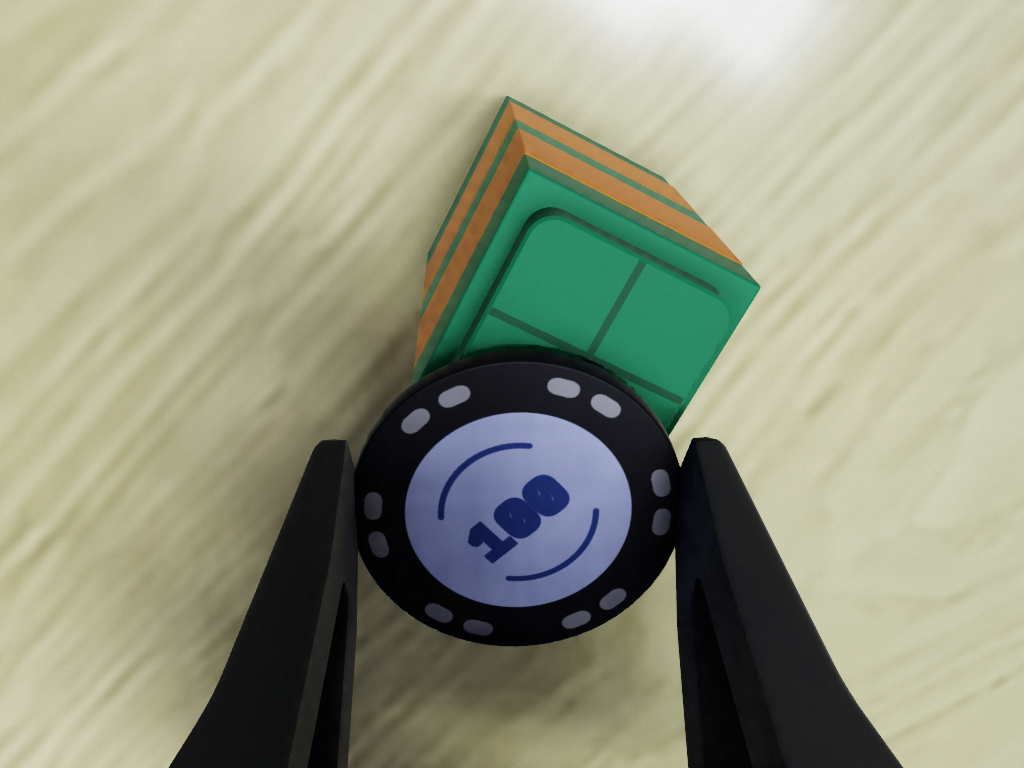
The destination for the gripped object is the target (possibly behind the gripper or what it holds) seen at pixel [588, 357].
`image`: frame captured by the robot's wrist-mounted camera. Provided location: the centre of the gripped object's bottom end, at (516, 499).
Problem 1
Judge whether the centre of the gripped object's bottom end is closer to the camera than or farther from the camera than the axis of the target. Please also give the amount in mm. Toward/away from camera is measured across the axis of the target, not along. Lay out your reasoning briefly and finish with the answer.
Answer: Leading end at (516, 499), target at (588, 357)
Gap along the axis ≈ 1.4 mm
Pushed straight on, it lands at (516, 494)
Its miss has a component of 122.4 px farther from the camera
Scale that way ≈ 7.56 px/mm
Offset = 122.4 / 7.56 = 16.2 mm
Answer: 16.2 mm farther

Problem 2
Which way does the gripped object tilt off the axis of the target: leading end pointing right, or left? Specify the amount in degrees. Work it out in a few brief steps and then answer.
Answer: Leading end at (516, 499)
10 mm back along its center line: (520, 545)
If it were straight, that would be at (520, 541)
The difference has a component of 1.0 px left
At about 8.82 px/mm, that's 1.0 / 8.82 = 0.1 mm
Its rear end leans asin(0.1 / 10) = 1° that way, so its leading end points right
Answer: 1 degree right

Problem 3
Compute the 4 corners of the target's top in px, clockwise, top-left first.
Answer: (540, 205), (744, 308), (630, 492), (435, 404)

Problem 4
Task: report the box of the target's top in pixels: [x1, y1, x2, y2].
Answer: [435, 205, 744, 492]

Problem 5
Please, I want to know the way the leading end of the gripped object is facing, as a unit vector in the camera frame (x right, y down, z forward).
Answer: [-0.04, -0.42, 0.91]

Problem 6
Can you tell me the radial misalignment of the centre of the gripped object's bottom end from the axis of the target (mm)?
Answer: 19.8
